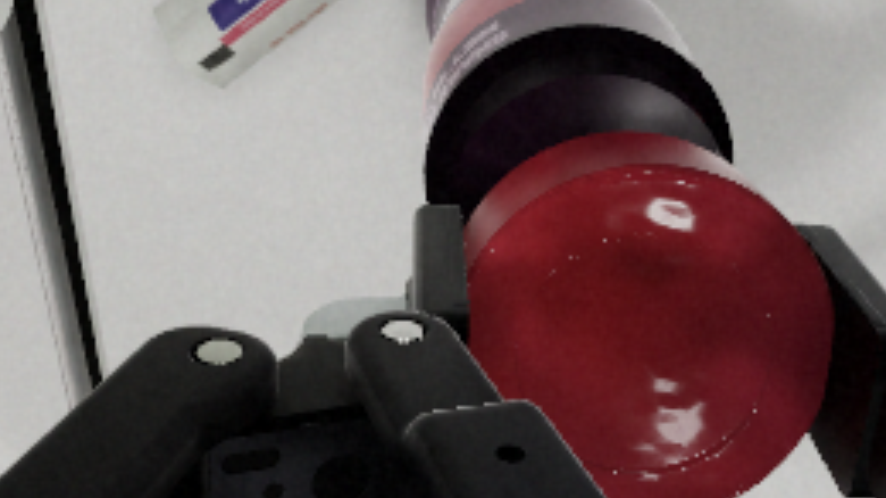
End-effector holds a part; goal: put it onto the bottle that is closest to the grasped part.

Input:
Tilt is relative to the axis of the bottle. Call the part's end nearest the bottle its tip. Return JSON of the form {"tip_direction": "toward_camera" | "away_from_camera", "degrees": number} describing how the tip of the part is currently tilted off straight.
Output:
{"tip_direction": "away_from_camera", "degrees": 10.6}
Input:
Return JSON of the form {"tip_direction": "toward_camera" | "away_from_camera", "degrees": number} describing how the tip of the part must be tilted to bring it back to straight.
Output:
{"tip_direction": "toward_camera", "degrees": 10.6}
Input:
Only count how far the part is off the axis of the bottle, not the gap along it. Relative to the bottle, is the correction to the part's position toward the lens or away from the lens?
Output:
Toward the lens
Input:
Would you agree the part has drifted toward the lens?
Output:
No
